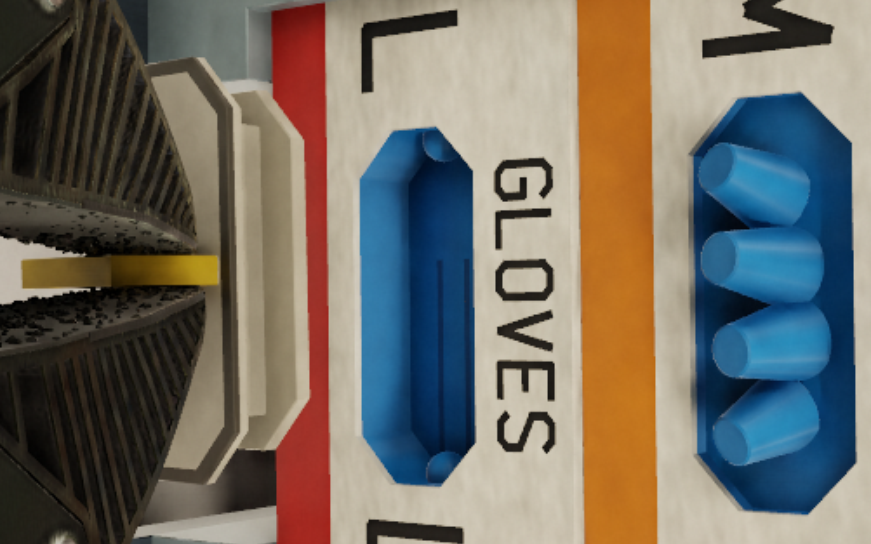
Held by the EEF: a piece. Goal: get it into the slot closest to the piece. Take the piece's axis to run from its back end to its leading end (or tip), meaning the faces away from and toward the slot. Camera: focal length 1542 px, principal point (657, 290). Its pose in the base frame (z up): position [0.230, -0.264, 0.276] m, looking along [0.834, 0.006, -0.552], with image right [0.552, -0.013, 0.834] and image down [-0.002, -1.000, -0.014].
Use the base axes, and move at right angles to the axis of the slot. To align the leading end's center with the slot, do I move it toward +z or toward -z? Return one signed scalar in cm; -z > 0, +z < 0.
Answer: 0.2
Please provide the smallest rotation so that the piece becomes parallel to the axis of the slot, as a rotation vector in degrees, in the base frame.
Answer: [0, 3, -1]
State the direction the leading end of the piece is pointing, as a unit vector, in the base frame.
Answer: [1.00, 0.02, 0.06]
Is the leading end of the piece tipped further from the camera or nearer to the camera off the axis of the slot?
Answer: Nearer
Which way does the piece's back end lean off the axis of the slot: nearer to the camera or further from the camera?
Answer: Further
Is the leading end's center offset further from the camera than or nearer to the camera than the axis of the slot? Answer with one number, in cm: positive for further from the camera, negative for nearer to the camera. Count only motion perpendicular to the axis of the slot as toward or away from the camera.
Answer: -0.2
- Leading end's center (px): (249, 270)
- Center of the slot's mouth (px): (412, 306)
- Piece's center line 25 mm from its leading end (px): (92, 272)
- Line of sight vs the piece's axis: 52 degrees
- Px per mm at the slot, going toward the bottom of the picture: 6.2
